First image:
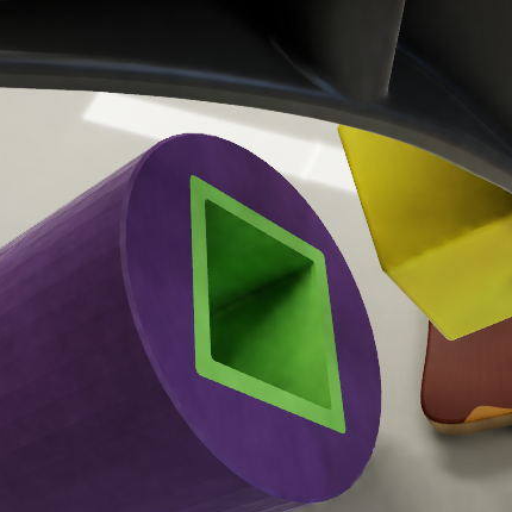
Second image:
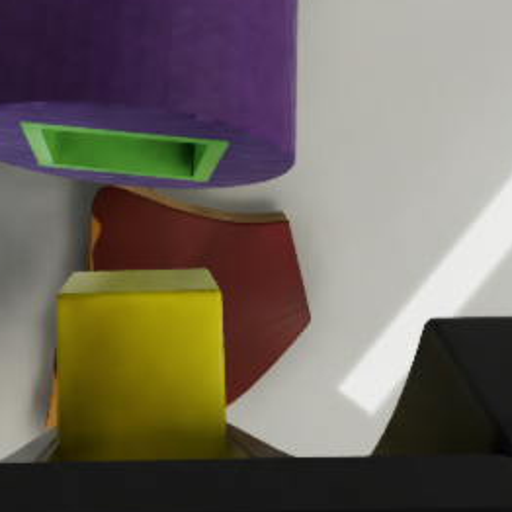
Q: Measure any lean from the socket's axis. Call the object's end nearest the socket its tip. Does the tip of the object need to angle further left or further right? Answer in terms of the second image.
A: Further right
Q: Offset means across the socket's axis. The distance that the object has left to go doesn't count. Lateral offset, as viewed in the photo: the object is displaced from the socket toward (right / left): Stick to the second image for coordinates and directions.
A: Right
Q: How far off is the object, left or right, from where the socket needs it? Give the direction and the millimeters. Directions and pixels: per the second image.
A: 5.3 mm right
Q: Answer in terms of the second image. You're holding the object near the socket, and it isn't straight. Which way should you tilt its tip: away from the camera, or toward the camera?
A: away
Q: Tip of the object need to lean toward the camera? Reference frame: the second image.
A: No
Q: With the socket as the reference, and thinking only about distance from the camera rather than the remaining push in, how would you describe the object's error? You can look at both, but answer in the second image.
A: Further from the camera than the target
